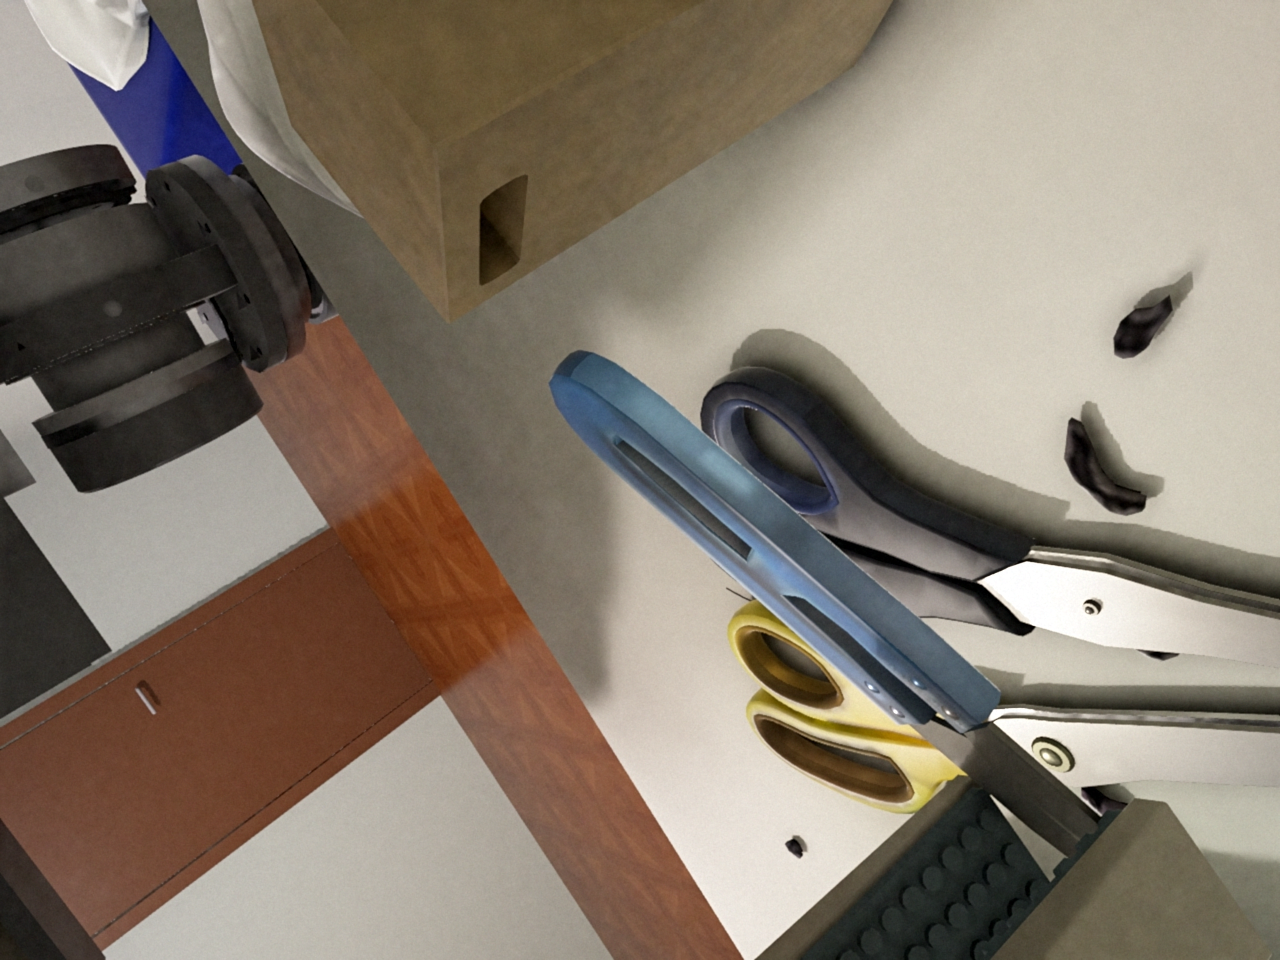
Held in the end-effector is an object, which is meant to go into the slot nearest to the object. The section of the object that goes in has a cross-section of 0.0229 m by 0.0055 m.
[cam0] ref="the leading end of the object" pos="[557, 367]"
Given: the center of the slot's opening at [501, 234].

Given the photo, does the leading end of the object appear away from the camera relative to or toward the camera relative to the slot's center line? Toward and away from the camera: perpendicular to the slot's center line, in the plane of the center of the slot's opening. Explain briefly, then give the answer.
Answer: Leading end at [557, 367], slot at [501, 234]
Gap along the axis ≈ 21.3 mm
Pushed straight in, it lands at [462, 248]
Its miss has a component of 14.6 px toward the camera
Scale that way ≈ 2.93 px/mm
Offset = 14.6 / 2.93 = 5.0 mm
Final answer: toward
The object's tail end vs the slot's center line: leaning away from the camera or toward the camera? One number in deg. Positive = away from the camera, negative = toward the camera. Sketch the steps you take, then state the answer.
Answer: If it were straight, the object would be seen about 76° from end-on
It's seen about 78° from end-on
Its tail end leans 78 - 76 = 2° away from the camera, so its leading end points toward the camera
Final answer: 2
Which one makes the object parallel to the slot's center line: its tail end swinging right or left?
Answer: left
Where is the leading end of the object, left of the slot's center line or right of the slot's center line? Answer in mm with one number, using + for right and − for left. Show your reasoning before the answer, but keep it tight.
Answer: Leading end at [557, 367], slot at [501, 234]
Gap along the axis ≈ 21.3 mm
Pushed straight in, it lands at [462, 248]
Its miss has a component of 39.2 px left
Scale that way ≈ 7.16 px/mm
Offset = 39.2 / 7.16 = 5.5 mm
Final answer: -5.5
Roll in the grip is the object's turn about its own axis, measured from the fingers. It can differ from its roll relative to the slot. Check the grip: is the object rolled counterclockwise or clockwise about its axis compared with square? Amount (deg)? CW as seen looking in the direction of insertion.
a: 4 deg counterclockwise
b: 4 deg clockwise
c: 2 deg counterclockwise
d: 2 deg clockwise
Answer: a
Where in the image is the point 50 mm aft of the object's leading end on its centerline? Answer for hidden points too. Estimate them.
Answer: [839, 615]
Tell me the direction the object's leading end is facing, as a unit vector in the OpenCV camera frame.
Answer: [-0.75, -0.66, 0.05]
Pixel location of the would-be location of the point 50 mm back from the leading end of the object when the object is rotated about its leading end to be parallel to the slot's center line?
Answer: [793, 662]
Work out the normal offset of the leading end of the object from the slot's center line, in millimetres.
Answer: 7.4 mm
